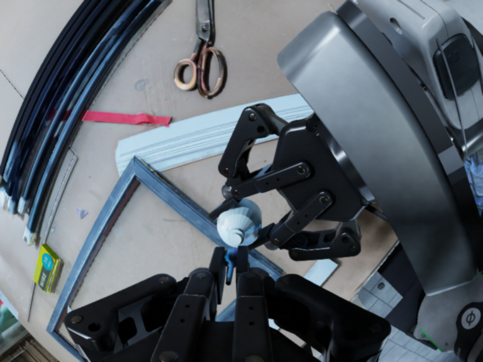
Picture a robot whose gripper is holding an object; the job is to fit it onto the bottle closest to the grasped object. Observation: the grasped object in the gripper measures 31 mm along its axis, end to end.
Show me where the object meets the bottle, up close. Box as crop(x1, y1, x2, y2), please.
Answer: crop(180, 190, 280, 290)
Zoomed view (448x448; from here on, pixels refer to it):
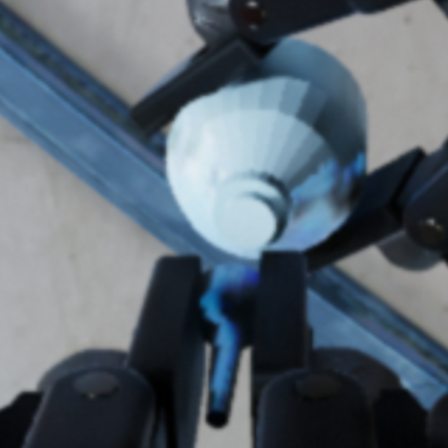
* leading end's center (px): (232, 301)
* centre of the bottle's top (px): (248, 223)
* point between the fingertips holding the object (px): (232, 313)
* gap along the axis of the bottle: 16.5 mm
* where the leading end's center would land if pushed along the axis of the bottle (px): (240, 261)
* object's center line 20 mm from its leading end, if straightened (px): (219, 359)
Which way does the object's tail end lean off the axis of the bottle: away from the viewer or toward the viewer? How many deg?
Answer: away, 4°
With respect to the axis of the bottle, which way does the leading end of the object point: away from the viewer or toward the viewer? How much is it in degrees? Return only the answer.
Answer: toward, 4°
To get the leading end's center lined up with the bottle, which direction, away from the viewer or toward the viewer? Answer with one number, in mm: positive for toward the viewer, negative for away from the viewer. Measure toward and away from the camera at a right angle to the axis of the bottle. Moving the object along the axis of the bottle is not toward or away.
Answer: 6.9
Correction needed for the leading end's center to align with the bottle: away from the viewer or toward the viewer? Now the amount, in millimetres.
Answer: toward, 6.9 mm
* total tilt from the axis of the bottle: 5°
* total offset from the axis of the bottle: 6.9 mm
